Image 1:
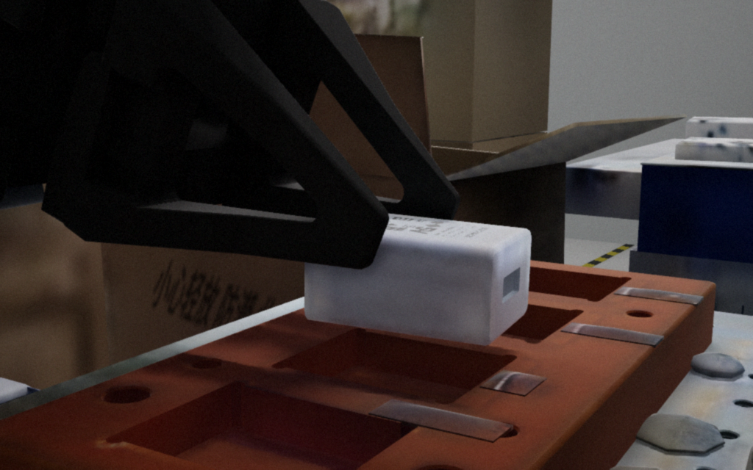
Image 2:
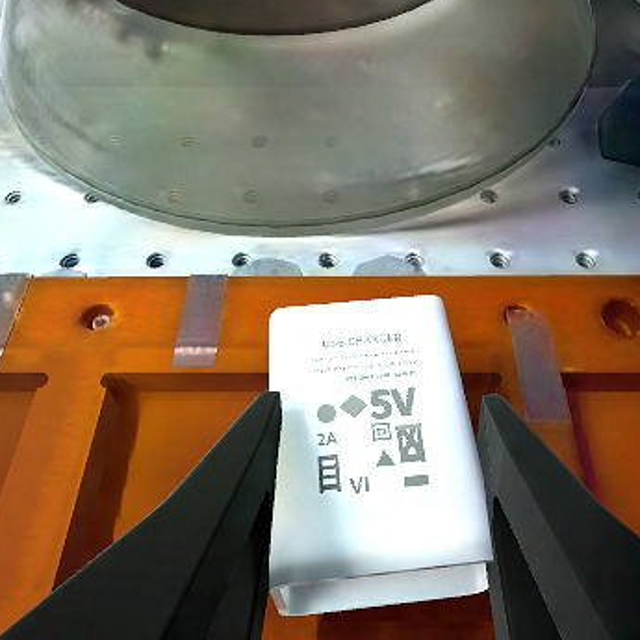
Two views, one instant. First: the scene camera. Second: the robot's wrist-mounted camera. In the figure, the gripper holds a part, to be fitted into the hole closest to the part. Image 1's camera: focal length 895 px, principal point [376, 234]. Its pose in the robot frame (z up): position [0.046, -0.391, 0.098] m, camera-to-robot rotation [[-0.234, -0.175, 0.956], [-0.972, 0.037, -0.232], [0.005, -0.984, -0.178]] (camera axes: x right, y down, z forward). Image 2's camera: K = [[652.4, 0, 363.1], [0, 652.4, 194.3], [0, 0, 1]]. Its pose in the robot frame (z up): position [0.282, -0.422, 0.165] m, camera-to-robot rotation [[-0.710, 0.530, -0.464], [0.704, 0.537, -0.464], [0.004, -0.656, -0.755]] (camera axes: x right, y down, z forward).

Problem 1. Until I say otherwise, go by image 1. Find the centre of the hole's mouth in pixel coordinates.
[396, 361]

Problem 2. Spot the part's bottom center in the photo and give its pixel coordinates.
[419, 318]

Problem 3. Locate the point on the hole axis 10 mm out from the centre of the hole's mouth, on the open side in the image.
[397, 320]

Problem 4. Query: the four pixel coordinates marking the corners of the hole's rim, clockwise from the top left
[267, 366], [356, 327], [520, 356], [449, 405]

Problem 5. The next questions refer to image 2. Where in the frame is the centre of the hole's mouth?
[420, 482]

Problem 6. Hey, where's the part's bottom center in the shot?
[369, 465]

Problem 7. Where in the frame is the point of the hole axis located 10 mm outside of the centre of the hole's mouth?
[424, 464]

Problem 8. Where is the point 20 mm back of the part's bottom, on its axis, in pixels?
[370, 423]

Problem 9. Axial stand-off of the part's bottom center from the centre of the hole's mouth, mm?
8 mm

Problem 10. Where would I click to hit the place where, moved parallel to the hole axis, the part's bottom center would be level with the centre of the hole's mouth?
[368, 479]

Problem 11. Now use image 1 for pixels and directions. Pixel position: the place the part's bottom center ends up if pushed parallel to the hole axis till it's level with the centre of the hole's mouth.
[419, 350]

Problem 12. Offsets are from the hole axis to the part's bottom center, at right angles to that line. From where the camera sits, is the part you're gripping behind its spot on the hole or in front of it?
Behind

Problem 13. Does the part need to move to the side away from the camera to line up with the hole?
No

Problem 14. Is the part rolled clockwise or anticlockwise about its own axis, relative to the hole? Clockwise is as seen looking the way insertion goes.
anticlockwise

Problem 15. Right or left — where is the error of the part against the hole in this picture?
Right

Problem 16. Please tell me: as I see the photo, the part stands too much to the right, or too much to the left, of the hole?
Too much to the right

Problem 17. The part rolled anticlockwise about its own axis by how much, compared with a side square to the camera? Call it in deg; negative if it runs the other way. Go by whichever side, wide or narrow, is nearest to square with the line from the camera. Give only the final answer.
-22

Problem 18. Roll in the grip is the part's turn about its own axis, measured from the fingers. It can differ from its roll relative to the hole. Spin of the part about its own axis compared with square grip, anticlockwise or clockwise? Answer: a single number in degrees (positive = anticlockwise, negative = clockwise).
7

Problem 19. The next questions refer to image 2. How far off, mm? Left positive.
10 mm

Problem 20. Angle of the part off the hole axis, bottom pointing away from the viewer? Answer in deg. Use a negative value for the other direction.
-1

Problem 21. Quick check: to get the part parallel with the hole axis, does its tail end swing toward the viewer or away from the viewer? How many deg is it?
toward, 1°
